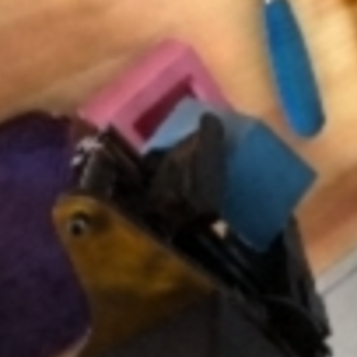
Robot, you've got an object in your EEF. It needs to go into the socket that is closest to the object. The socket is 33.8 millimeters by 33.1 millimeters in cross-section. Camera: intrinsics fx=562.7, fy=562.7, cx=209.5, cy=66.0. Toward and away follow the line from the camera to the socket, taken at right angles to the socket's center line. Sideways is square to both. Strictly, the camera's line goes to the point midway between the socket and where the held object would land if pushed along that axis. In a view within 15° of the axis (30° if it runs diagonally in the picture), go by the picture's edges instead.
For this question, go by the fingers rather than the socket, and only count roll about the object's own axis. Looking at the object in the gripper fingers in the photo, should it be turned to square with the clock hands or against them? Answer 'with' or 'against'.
with

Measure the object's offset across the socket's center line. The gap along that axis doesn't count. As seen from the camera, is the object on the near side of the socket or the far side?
near

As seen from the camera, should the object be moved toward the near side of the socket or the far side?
far

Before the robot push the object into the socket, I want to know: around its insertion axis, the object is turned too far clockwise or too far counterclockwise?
Too far counterclockwise

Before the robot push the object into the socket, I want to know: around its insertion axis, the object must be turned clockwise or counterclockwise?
Clockwise

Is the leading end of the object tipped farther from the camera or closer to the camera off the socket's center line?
farther

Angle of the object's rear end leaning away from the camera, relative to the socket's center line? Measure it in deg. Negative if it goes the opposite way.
-7
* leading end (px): [187, 147]
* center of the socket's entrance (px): [181, 125]
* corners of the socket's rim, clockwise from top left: [130, 124], [189, 72], [227, 126], [173, 178]
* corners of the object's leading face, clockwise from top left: [185, 94], [235, 139], [189, 199], [135, 155]
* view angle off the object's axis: 25 degrees
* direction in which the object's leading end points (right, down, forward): [-0.40, -0.07, 0.91]

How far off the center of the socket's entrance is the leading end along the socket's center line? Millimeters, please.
Hard to tell from this far: probably 2 to 28 mm. A closer look would help.
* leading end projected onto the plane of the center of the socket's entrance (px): [164, 132]
